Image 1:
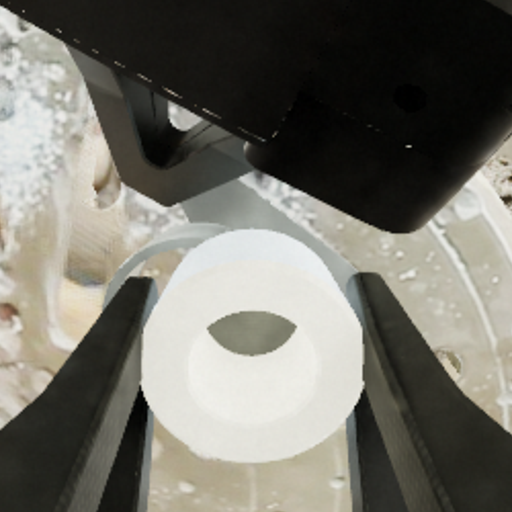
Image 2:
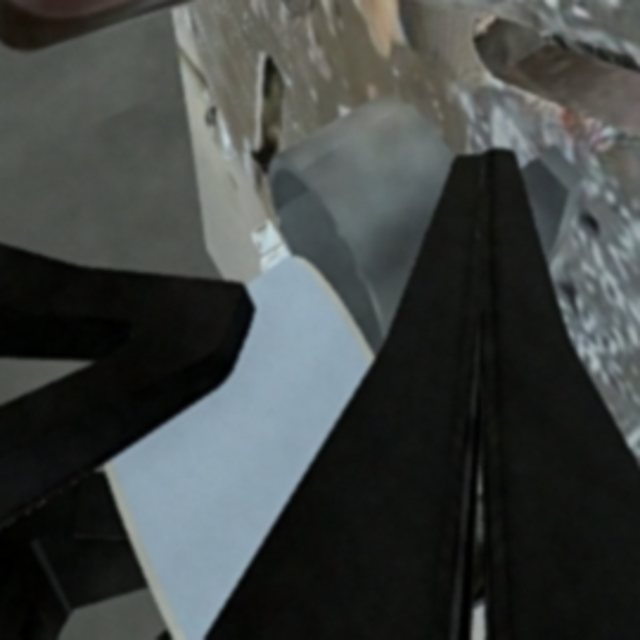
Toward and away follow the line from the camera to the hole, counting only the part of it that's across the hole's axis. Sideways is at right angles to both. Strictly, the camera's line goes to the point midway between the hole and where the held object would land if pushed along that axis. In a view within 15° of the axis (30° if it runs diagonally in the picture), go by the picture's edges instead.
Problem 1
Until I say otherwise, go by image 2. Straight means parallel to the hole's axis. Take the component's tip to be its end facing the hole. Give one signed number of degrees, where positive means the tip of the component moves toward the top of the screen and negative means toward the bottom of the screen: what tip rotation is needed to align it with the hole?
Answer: -3
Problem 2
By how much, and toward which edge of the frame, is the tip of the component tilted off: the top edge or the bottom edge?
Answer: 3° toward the top edge
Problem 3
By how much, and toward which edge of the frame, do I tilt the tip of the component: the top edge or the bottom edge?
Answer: 3° toward the bottom edge
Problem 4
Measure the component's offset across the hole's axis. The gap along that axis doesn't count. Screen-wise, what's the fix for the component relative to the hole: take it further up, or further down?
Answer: Take it further up on the screen.
